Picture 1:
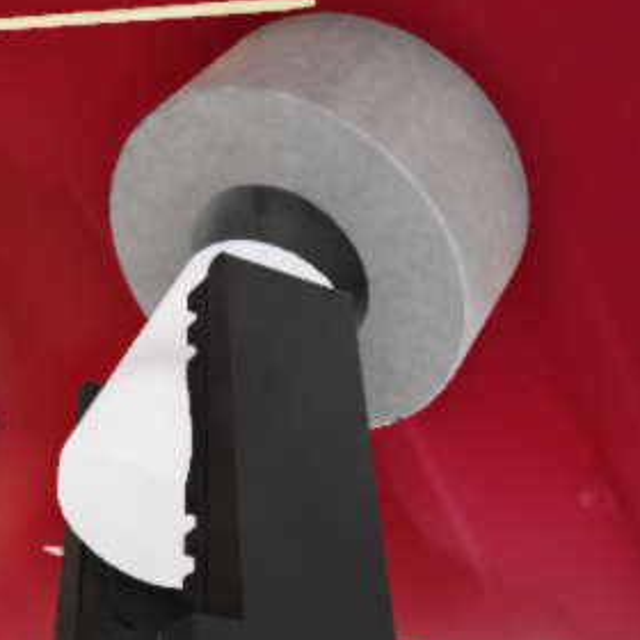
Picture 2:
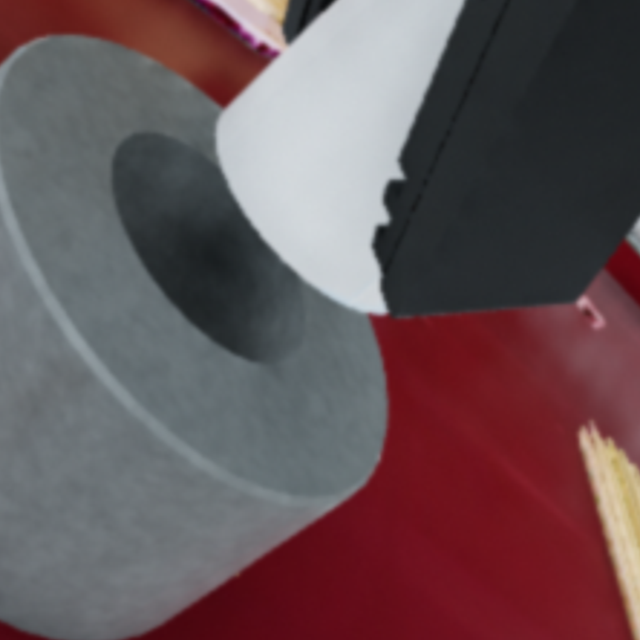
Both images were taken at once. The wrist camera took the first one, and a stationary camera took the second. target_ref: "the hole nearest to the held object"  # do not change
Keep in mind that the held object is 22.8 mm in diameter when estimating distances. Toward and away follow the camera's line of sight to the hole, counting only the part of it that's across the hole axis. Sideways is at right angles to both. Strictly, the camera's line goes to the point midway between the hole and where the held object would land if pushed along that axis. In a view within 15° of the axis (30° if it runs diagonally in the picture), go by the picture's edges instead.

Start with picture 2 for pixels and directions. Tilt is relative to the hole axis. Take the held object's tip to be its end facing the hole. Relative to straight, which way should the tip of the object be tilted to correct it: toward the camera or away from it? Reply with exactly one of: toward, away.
toward
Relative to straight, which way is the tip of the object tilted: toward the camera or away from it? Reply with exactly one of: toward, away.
away
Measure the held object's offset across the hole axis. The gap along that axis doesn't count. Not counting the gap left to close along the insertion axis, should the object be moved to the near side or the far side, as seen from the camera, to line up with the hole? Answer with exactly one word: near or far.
far
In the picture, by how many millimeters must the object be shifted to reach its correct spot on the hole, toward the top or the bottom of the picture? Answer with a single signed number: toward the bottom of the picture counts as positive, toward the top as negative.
-3 mm
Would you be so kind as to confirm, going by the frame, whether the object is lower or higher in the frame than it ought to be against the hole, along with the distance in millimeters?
Lower, 3 mm
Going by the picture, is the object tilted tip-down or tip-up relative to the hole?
tip-down
